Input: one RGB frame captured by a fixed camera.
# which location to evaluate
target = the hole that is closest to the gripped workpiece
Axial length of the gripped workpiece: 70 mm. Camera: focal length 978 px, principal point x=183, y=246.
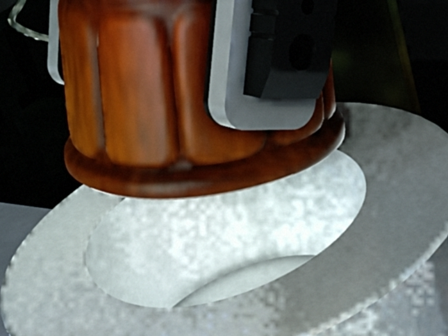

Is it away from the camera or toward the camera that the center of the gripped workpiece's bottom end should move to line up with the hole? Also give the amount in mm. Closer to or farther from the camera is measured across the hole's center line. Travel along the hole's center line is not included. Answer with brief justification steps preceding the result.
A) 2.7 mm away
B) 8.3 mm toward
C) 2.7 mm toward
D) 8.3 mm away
Bottom at x=204, y=147, hole at x=222, y=215
Gap along the axis ≈ 13.2 mm
Pushed straight in, it lands at x=221, y=197
Its miss has a component of 16.9 px away from the camera
Scale that way ≈ 2.03 px/mm
Offset = 16.9 / 2.03 = 8.3 mm
Final answer: B
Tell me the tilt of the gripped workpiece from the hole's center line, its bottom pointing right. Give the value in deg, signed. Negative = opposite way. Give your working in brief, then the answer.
Bottom at x=204, y=147
30 mm back along its center line: x=188, y=14
If it were straight, that would be at x=161, y=23
The difference has a component of 28.6 px right
At about 4.75 px/mm, that's 28.6 / 4.75 = 6.0 mm
Its top leans asin(6.0 / 30) = 12° that way, so its bottom points left
Final answer: -12
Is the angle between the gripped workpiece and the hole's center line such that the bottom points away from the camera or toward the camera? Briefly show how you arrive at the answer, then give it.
If it were straight, the gripped workpiece would be seen about 66° from end-on
It's seen about 71° from end-on
Its top leans 71 - 66 = 5° away from the camera, so its bottom points toward the camera
Final answer: toward
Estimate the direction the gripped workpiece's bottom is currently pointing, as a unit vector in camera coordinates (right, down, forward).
[0.12, 0.90, 0.42]
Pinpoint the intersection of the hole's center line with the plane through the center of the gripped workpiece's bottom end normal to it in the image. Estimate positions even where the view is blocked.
x=204, y=164
